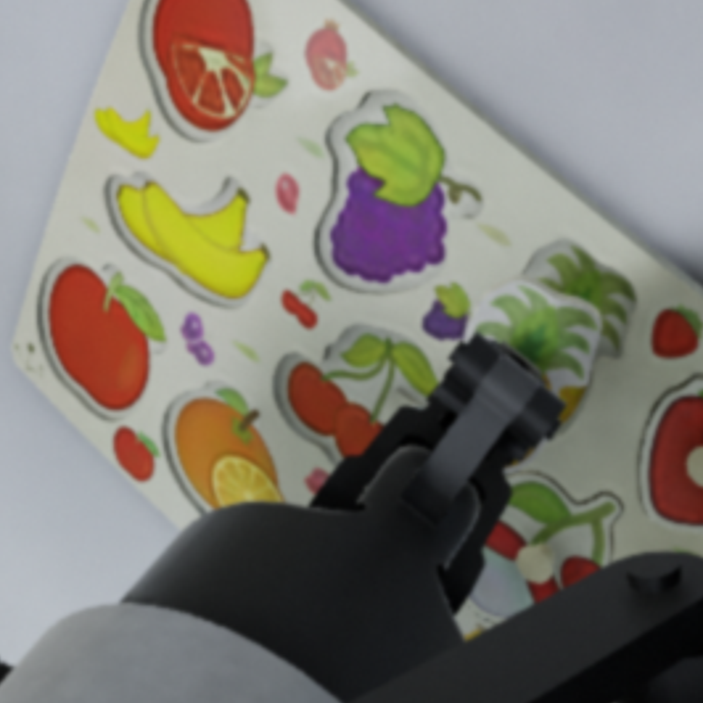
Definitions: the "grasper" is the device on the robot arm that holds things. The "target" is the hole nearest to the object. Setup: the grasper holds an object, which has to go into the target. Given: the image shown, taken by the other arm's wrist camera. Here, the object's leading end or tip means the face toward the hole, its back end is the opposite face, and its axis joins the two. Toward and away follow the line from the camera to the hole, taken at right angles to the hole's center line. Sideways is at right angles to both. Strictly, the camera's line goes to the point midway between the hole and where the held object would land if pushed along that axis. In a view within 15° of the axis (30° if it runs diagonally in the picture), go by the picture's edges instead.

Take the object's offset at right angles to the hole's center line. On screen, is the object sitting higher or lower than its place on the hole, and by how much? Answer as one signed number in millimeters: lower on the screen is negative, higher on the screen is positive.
-2 mm
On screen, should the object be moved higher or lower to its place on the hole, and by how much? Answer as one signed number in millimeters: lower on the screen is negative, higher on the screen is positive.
+2 mm
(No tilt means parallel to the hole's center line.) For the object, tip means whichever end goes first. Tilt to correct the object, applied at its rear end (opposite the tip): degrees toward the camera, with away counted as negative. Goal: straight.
-7°
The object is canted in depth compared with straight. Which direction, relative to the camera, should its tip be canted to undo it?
Toward the camera
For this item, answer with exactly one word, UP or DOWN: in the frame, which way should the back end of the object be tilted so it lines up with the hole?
UP
